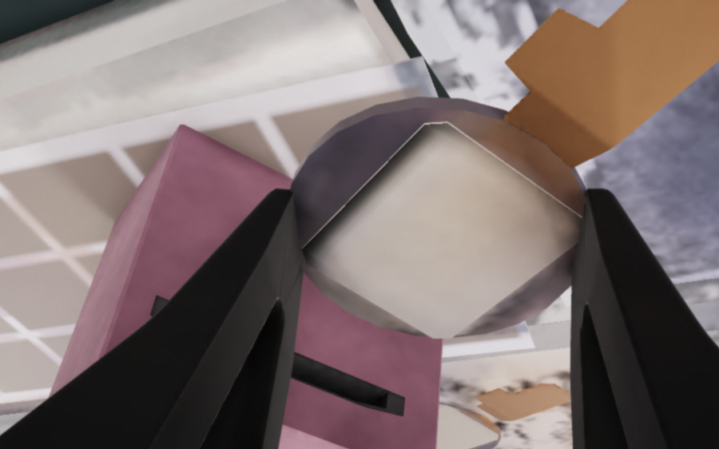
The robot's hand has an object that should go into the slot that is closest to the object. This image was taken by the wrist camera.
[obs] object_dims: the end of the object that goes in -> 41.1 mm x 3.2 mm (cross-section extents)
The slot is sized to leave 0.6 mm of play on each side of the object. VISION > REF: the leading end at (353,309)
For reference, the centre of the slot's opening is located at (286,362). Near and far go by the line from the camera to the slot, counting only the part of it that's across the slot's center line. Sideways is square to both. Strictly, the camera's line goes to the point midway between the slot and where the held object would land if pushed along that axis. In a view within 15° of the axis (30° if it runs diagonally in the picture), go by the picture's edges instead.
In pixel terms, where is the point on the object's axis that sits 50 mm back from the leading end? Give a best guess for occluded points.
(586,93)
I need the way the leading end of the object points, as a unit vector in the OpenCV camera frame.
[-0.56, 0.54, 0.63]
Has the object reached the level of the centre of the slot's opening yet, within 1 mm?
no
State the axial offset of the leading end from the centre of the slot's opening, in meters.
0.0243 m
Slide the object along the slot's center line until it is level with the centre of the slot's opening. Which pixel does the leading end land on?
(279,369)
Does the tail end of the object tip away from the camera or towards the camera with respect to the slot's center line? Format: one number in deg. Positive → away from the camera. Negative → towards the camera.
4
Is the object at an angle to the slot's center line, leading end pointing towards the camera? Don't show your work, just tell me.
yes
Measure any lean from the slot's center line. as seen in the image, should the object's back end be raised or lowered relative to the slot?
it should be lowered.
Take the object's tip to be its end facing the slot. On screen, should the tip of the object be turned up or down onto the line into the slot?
up
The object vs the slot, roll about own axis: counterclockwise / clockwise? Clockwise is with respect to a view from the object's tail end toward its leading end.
clockwise
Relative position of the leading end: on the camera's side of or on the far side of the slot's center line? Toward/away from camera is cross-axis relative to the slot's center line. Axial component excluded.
camera's side
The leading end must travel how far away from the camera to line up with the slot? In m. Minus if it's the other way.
0.0022
